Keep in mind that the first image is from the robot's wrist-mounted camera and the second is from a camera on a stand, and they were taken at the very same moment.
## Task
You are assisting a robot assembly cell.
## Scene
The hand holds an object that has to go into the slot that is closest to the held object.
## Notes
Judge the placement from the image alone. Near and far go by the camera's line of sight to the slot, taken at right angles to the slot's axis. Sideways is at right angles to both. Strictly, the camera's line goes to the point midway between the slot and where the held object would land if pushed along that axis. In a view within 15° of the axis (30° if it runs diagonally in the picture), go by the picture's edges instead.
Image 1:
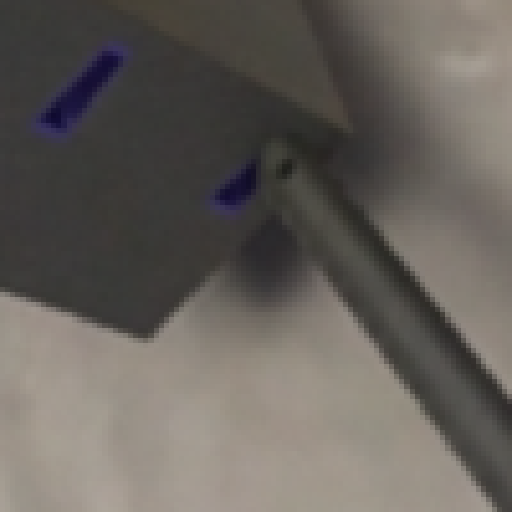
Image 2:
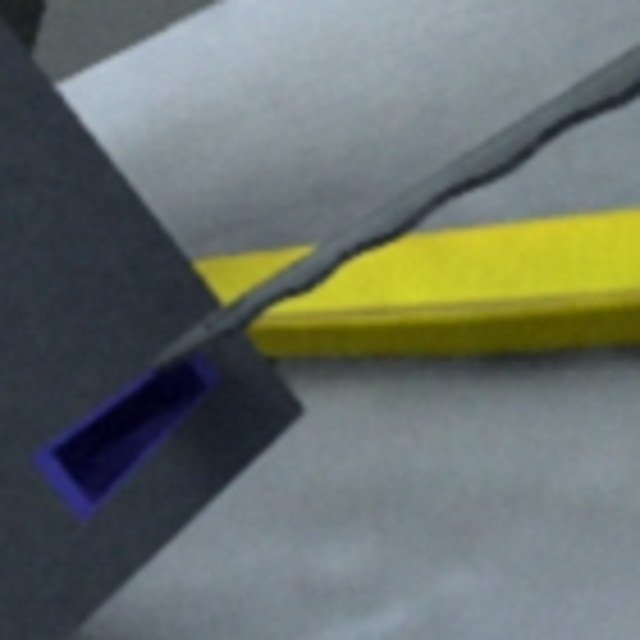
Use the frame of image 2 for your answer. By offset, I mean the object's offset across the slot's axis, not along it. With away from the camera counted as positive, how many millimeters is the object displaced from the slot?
5.0 mm
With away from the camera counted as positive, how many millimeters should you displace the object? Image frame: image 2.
-5.0 mm
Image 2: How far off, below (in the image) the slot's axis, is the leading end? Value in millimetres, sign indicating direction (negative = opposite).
-3.4
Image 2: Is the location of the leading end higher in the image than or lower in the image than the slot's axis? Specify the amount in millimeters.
3.4 mm higher
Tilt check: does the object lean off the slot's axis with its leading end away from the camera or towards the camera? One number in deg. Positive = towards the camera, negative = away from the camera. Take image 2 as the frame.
12
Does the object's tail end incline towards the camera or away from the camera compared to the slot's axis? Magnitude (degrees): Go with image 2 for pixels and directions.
12 degrees away
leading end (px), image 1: x=268, y=146
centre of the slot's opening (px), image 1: x=257, y=173
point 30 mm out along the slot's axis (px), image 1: x=304, y=309
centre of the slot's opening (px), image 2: x=138, y=427
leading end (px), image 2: x=164, y=356
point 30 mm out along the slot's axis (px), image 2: x=421, y=253
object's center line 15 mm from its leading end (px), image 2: x=314, y=264
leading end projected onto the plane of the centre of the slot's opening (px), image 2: x=160, y=359
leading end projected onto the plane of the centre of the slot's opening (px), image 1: x=267, y=144
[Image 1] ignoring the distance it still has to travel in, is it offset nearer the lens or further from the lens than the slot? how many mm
nearer the lens, 5.3 mm
